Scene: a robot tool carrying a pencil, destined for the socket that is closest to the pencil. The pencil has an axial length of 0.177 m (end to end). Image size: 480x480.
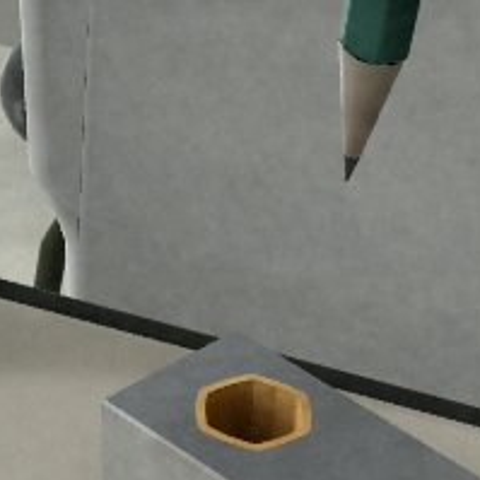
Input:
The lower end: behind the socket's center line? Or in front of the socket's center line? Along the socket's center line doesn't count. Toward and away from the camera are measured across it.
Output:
behind
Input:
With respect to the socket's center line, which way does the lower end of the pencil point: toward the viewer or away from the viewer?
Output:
away
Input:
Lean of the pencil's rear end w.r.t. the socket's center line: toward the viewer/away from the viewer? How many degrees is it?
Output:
toward, 11 degrees
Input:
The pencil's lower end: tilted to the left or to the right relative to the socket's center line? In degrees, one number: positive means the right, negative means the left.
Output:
-3
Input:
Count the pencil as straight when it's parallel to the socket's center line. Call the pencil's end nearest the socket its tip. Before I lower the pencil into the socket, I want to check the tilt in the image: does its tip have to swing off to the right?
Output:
Yes
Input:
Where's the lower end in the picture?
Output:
(346, 180)
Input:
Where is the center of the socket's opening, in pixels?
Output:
(254, 410)
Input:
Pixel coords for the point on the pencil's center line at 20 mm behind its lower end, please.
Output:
(377, 27)
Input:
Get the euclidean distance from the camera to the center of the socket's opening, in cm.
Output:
17.1 cm
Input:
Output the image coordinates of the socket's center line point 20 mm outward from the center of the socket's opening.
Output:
(263, 274)
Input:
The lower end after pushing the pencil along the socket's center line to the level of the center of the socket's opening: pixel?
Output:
(321, 406)
